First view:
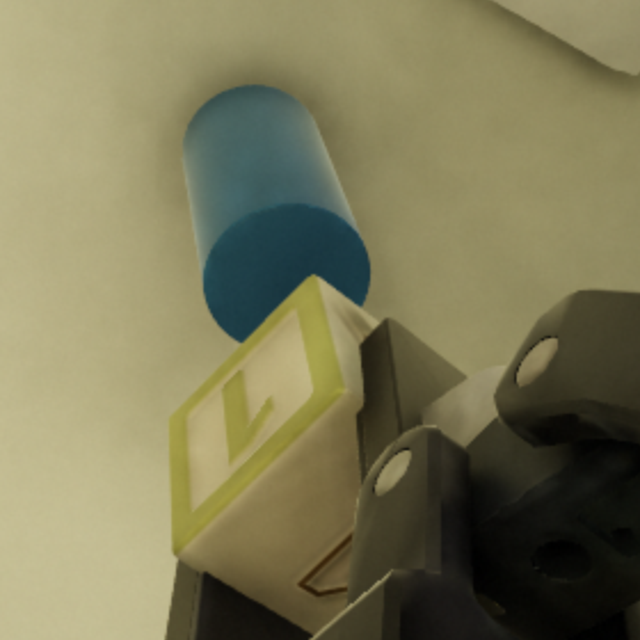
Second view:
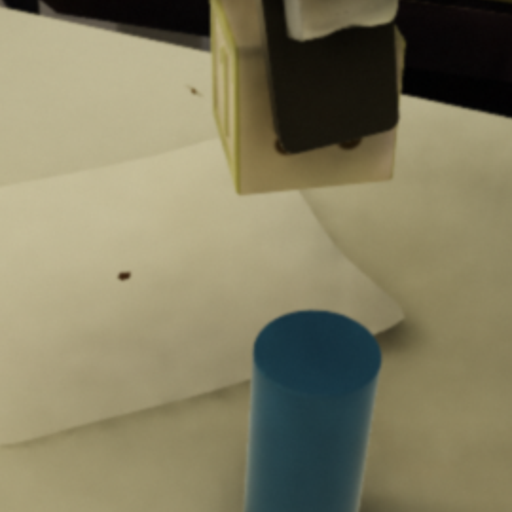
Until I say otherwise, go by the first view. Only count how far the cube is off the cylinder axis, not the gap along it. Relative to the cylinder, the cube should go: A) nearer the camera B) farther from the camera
B
